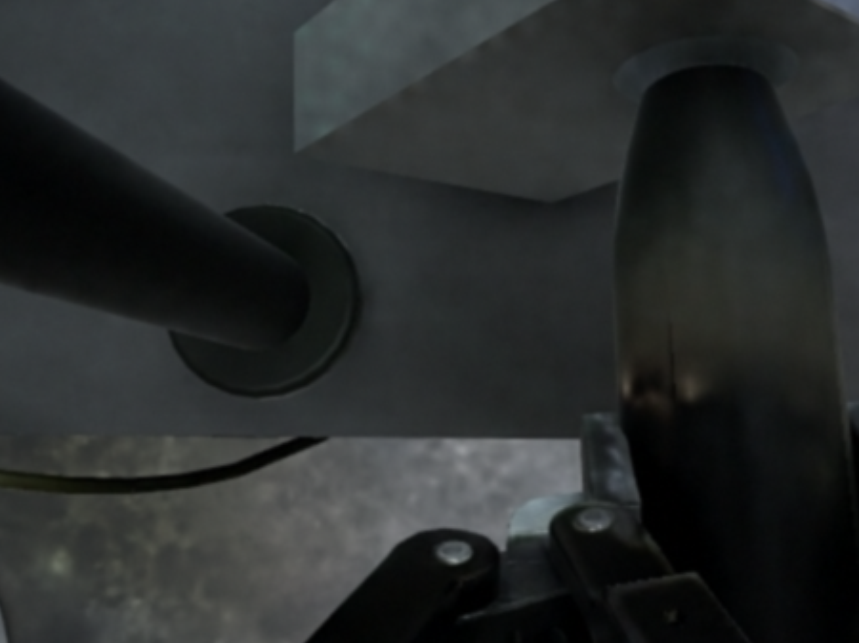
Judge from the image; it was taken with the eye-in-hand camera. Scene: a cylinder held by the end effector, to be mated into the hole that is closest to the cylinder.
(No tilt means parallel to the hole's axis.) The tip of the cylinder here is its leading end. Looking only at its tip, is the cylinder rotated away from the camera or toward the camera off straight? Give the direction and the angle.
Away from the camera, 5°

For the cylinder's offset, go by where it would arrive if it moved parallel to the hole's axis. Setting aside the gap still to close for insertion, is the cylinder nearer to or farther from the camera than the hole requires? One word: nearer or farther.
farther
